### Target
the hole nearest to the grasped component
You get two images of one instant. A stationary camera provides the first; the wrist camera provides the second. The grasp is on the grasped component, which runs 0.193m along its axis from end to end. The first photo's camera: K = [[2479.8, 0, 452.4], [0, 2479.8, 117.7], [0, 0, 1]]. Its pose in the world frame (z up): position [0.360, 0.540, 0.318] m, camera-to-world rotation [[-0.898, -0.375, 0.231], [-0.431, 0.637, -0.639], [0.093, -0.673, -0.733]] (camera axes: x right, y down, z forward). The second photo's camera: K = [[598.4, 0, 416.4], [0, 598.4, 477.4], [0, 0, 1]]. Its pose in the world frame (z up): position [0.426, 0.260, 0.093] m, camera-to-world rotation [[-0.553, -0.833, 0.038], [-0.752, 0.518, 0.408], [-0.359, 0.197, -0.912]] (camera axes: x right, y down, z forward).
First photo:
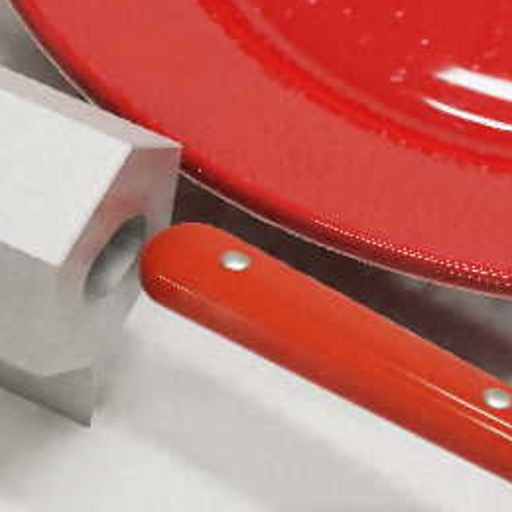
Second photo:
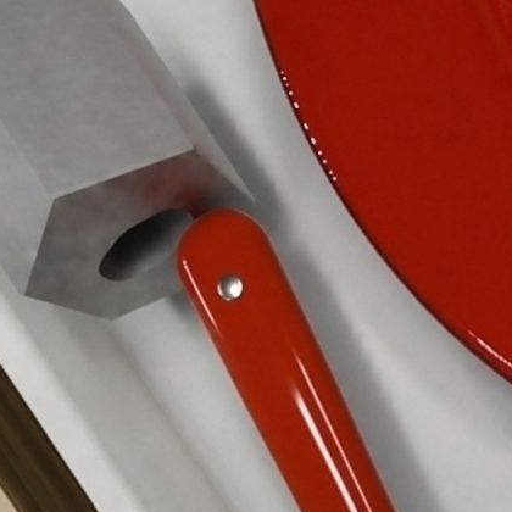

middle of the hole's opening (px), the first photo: (115, 259)
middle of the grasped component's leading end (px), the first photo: (148, 245)
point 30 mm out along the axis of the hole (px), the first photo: (277, 332)
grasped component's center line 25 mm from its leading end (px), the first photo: (271, 309)
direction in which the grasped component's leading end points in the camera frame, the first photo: [-0.85, -0.40, 0.35]
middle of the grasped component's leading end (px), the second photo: (205, 217)
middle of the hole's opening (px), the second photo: (147, 246)
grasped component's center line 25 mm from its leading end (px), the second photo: (261, 334)
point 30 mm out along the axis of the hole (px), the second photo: (234, 379)
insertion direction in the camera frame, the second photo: [-0.55, -0.83, 0.04]
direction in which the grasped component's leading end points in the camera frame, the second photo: [-0.44, -0.90, 0.05]
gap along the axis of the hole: 0 mm
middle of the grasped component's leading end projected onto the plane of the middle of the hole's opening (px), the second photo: (204, 216)
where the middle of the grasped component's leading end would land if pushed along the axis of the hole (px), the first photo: (146, 244)
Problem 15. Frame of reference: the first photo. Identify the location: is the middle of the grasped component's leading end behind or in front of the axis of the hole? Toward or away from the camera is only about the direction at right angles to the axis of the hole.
behind
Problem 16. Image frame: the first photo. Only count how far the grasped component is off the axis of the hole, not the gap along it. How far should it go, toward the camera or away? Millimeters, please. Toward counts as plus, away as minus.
+11 mm
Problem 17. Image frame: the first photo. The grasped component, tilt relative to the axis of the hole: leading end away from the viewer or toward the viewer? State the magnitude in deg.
away, 6.7°
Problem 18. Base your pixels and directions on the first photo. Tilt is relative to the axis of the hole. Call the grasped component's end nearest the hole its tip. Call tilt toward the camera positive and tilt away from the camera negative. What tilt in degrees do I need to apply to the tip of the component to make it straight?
+6.7°
